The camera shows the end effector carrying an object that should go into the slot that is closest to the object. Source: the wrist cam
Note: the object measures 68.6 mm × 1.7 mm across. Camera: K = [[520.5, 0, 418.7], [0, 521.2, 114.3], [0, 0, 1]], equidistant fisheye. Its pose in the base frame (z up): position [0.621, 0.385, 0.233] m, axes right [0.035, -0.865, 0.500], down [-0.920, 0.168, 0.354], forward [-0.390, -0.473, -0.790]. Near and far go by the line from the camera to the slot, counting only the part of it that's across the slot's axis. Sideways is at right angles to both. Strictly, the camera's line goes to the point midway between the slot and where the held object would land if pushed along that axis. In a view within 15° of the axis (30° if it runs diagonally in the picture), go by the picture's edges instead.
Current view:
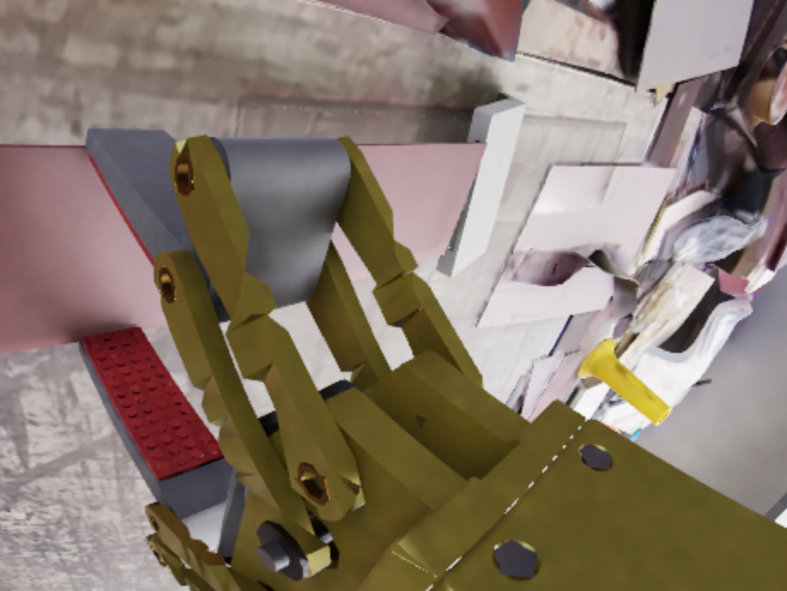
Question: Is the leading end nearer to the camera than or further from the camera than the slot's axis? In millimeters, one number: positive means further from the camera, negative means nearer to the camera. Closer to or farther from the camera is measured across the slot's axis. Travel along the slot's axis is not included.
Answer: -5.8
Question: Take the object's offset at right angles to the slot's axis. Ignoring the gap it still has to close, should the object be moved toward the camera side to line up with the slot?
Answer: No
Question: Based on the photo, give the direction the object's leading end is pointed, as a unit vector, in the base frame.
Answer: [-0.32, -0.90, -0.31]
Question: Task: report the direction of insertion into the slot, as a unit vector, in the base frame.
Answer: [-0.16, -0.90, -0.41]
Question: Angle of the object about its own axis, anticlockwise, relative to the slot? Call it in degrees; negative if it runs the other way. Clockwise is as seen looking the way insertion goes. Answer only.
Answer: -4
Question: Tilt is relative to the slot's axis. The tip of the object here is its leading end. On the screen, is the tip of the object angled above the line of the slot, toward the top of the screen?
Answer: No
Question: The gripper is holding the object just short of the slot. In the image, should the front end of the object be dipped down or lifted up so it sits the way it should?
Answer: up
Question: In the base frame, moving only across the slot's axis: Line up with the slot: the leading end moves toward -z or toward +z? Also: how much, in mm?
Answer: -z, 4.2 mm
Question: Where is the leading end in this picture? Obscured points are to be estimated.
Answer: [465, 200]
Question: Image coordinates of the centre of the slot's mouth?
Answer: [464, 198]
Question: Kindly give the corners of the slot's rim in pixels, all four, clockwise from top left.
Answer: [475, 139], [481, 141], [453, 252], [448, 249]
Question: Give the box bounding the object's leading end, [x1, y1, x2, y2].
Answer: [442, 142, 488, 253]
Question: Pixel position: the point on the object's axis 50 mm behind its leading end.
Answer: [406, 210]
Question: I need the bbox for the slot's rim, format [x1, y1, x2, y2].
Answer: [448, 139, 481, 252]
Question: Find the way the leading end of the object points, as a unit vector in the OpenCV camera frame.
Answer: [0.61, 0.03, 0.79]
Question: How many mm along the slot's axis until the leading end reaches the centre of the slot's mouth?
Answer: 8.2 mm
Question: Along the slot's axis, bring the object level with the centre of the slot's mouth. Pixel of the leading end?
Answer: [472, 195]
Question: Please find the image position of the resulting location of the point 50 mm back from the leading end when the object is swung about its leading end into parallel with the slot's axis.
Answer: [411, 230]
